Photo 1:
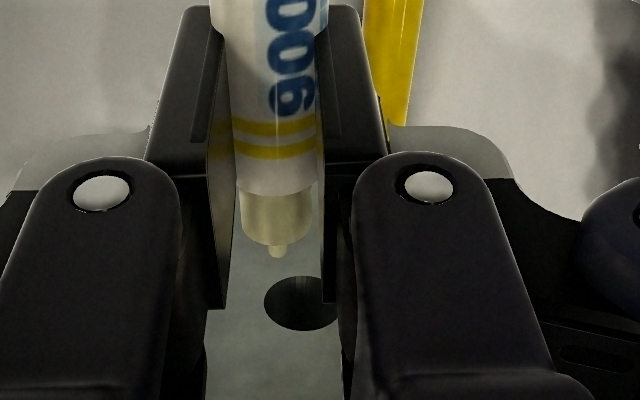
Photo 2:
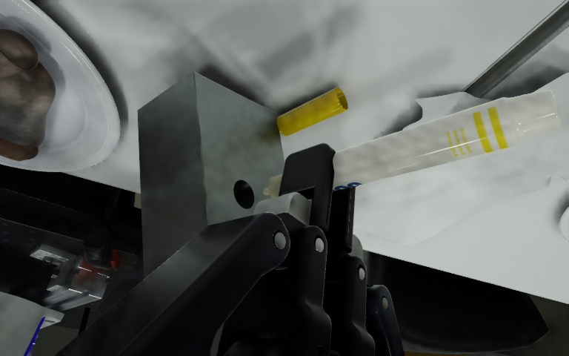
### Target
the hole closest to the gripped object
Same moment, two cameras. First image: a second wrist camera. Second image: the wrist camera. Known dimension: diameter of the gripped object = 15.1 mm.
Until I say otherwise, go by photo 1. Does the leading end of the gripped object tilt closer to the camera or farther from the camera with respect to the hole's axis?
farther
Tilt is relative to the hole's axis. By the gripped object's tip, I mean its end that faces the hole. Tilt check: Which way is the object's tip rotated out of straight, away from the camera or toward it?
The tip is rotated 5° away from the camera.
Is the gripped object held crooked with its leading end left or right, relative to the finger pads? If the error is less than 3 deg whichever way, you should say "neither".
neither
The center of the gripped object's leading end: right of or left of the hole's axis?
left
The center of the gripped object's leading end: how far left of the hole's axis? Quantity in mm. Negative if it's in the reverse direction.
4.9
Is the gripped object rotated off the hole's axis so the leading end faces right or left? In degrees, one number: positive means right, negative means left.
1
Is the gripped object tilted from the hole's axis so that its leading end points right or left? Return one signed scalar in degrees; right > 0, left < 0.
1
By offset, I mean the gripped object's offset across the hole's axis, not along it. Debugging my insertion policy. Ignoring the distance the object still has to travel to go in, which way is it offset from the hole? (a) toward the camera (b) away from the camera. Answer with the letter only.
a
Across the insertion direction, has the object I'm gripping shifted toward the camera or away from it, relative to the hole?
It has shifted toward the camera.
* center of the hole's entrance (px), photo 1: [303, 302]
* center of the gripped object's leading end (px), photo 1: [277, 255]
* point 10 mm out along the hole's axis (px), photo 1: [304, 263]
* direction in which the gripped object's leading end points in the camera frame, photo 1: [-0.02, 0.77, 0.64]
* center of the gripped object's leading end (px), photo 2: [263, 192]
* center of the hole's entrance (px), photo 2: [244, 194]
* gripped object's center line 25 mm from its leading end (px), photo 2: [306, 180]
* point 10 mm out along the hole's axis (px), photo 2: [258, 188]
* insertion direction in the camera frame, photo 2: [-0.80, 0.30, 0.52]
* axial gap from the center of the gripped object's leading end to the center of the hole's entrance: 18.7 mm
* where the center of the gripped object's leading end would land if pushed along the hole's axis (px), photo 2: [235, 202]
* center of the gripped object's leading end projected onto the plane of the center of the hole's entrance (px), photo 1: [277, 331]
